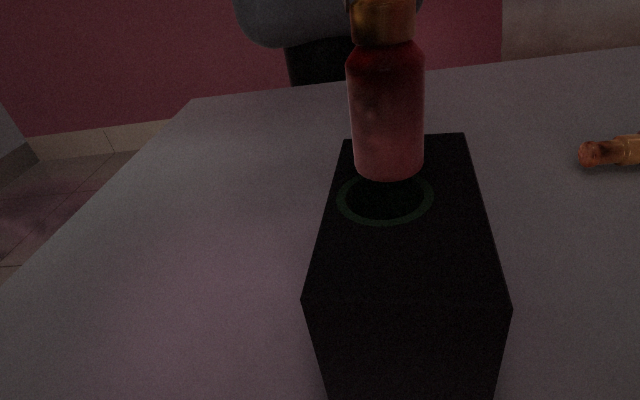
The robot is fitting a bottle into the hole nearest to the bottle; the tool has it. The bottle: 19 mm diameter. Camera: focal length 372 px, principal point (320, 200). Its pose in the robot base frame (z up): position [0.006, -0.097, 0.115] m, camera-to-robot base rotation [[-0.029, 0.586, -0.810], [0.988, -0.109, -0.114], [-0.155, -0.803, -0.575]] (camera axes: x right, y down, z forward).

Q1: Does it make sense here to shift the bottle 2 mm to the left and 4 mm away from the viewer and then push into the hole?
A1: No. That move goes the wrong way. Shift the bottle 2 mm to the left and 4 mm toward the viewer. Then push it straight in.

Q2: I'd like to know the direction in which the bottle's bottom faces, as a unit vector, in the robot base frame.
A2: [0.03, -0.02, -1.00]

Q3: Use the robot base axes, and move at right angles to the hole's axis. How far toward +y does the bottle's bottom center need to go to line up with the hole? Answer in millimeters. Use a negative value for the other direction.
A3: -2

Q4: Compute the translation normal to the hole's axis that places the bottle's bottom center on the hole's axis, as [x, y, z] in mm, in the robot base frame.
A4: [4.1, -2.2, 0.0]
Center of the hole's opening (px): (383, 195)
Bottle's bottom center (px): (388, 168)
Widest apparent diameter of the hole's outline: 79 px
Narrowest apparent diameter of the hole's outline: 46 px
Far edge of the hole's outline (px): (382, 173)
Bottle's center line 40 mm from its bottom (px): (382, 12)
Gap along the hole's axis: 6 mm
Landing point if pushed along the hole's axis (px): (389, 186)
